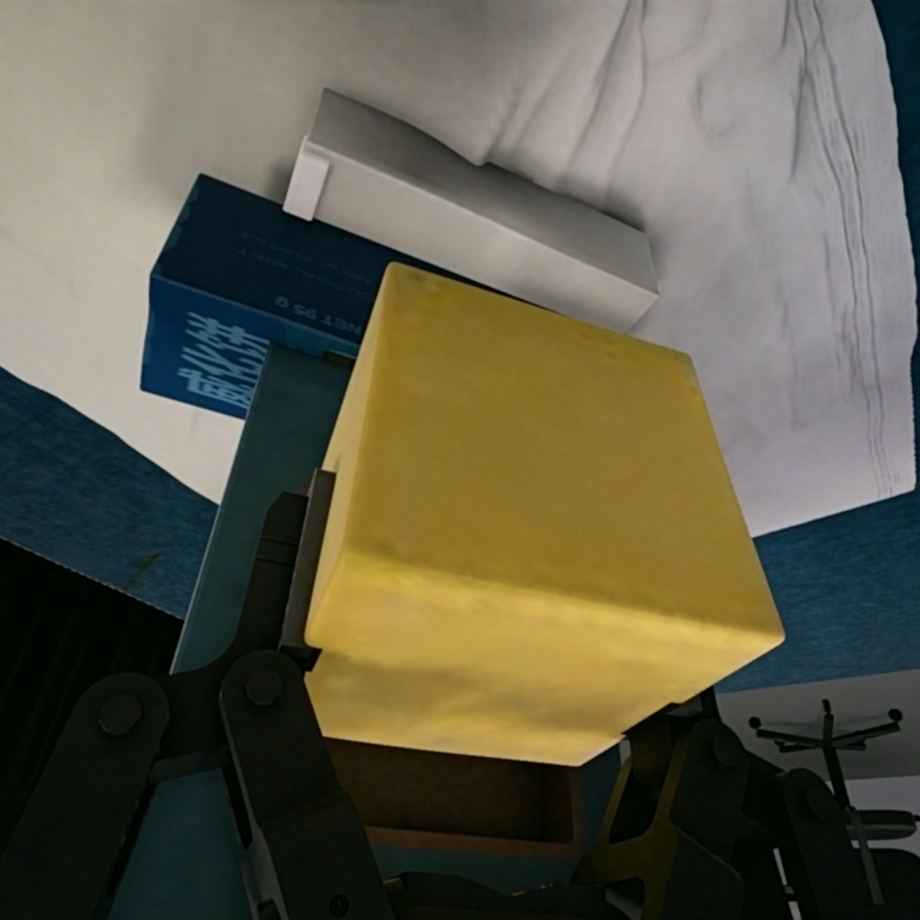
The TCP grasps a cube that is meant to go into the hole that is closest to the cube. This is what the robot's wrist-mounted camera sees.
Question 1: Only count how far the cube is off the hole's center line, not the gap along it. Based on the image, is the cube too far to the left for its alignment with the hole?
Yes
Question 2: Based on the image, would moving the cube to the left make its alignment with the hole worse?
Yes
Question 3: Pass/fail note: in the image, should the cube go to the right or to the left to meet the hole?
To the right
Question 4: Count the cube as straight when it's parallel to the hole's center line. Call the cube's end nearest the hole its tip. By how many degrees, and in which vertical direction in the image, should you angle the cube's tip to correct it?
6° up
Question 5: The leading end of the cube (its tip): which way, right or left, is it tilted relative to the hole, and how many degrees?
Right, 5°
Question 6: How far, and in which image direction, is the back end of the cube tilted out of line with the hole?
5° to the left
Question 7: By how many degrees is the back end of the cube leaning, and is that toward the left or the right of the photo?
5°, toward the left.
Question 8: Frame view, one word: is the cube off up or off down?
up
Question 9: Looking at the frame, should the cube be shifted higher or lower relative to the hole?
Lower
